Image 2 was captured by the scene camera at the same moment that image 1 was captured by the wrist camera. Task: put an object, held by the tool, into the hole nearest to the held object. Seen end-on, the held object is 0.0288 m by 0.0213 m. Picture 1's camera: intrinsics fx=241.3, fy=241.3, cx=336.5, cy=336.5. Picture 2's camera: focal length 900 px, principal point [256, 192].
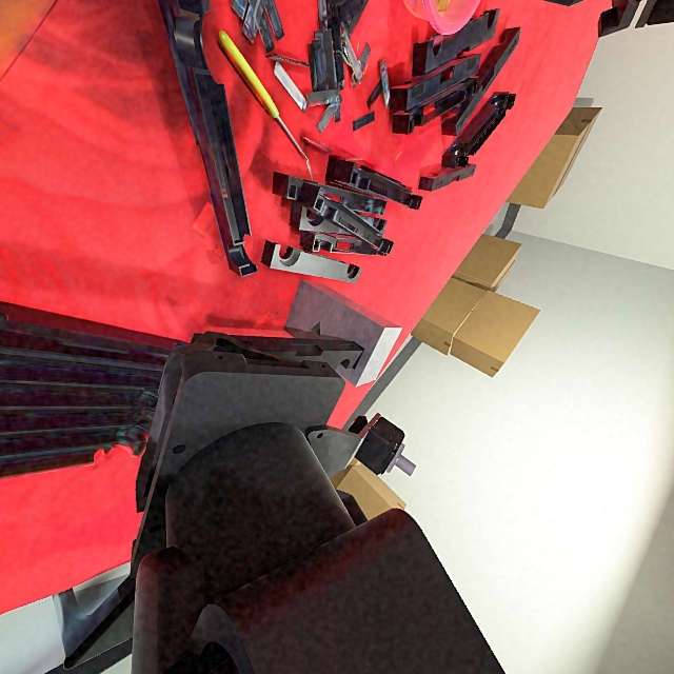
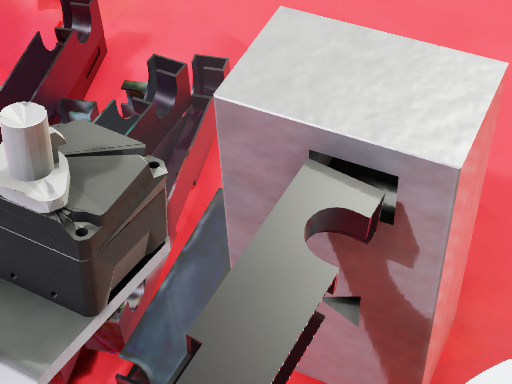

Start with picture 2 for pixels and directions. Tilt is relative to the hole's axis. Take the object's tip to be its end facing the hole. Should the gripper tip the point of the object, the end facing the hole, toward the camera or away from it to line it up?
Away from it
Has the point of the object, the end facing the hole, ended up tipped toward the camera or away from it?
Toward the camera
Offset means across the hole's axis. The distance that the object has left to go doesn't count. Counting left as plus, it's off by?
1.6 mm
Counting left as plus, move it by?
-1.6 mm
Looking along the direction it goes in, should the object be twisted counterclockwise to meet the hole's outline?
Yes.
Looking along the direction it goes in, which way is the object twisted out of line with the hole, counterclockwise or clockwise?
It's twisted 5.7° clockwise out of line.
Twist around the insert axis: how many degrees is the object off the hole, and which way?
5.7°, clockwise
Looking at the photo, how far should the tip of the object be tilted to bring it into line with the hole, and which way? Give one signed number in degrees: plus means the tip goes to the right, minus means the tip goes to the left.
-2.8°
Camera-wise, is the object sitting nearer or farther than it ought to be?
nearer
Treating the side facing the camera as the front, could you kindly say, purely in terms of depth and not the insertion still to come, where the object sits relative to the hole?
In front of it
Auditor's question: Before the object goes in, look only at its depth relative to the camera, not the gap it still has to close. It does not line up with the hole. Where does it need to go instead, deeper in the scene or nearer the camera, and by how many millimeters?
Deeper in the scene, 1.0 mm
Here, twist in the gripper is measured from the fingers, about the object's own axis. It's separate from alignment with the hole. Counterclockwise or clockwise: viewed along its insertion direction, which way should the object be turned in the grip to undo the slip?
It should be turned counterclockwise in the grip.
